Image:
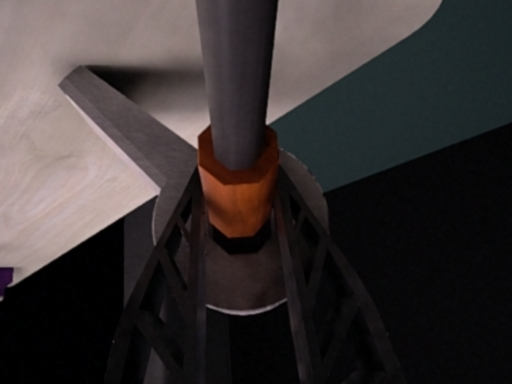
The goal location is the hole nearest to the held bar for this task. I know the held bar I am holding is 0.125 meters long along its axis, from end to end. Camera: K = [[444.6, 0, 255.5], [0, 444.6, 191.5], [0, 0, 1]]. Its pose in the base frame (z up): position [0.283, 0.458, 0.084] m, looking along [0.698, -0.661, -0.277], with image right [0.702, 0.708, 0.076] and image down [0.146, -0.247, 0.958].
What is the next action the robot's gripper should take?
Tilt the held bar's tail end 5° down in the image, pivoting on its leading end. Shift the held bar 0.0032 m down in the image. Then slide it straight in.
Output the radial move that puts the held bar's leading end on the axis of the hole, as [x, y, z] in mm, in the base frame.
[0.3, 0.3, 3.3]
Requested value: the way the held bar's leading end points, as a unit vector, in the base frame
[0.68, -0.73, 0.09]
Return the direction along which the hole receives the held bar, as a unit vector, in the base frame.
[0.70, -0.71, 0.00]
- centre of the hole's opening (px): (241, 220)
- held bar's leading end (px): (238, 208)
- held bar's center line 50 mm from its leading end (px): (237, 120)
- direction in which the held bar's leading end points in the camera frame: [-0.03, 0.37, 0.93]
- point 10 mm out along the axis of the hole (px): (240, 212)
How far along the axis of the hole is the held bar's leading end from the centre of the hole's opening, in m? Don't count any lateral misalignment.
Can't tell exactly when looking along the axis: about 0.0000 to 0.0100 m. A side view would settle it.
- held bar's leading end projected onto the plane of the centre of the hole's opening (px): (238, 210)
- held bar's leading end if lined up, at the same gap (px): (241, 219)
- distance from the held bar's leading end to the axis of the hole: 0.0033 m
